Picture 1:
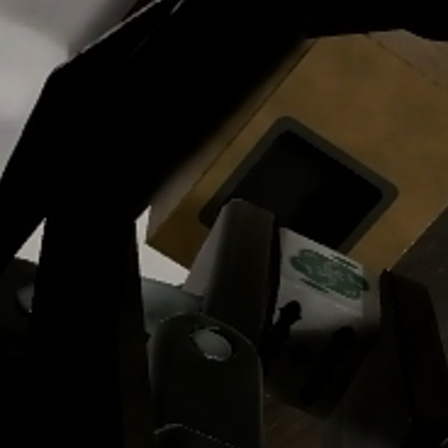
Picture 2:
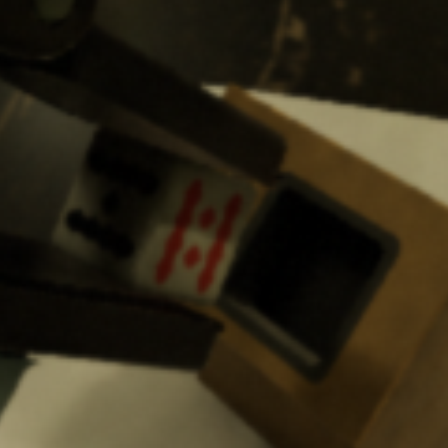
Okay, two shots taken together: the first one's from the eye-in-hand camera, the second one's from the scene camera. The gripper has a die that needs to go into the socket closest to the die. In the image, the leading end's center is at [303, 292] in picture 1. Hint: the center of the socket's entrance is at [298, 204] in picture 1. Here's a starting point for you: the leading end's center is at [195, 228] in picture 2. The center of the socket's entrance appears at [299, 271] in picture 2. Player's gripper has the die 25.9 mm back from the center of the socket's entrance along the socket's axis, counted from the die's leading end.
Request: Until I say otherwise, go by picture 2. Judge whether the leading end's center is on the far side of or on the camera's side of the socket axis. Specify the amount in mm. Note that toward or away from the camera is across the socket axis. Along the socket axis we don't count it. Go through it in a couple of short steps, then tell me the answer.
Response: Picture 2: leading end at [195, 228], socket at [299, 271]
Picture 1: leading end at [303, 292], socket at [298, 204]
Let g be the gap along the axis, d the offset away from picture 2's camera, and s the offset downward in picture 2
s ≈ 0.6 mm
In picture 2 it looks 13.9 mm out along the axis: 0.49 g + 0.87 d = 13.9
In picture 1 it looks 12.0 mm out along the axis: 0.52 g - 0.75 d - 0.42 s = 12.0
Solving: g = 25.7 mm, d = 1.5 mm
Answer: 1.5 mm to the far side
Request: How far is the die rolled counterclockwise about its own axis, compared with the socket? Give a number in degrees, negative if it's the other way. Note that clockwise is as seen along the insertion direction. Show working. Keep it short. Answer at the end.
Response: Across its leading end, its midline runs from [172, 287] to [218, 169]
Matched to the socket, that would run from [165, 283] to [225, 173]
So it's rolled about 9° counterclockwise
Answer: +9
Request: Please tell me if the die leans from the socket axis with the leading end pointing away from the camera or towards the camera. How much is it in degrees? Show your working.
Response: Leading end at [195, 228]
10 mm back along its center line: [143, 211]
If it were straight, that would be at [151, 208]
The difference has a component of 6.0 px away from the camera
At about 6.51 px/mm, that's 6.0 / 6.51 = 0.9 mm
Its back end leans asin(0.9 / 10) = 5° that way, so its leading end points towards the camera
Answer: 5° towards
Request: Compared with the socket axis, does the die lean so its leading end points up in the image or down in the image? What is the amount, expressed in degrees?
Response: 4° up
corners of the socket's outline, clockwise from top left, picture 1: [285, 127], [386, 193], [310, 278], [210, 216]
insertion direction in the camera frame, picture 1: [-0.03, -0.38, 0.93]
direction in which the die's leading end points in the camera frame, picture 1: [-0.01, -0.27, 0.96]
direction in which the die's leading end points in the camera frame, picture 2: [0.67, 0.34, 0.66]
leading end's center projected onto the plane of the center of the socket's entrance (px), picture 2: [289, 271]
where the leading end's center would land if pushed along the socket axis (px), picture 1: [299, 196]
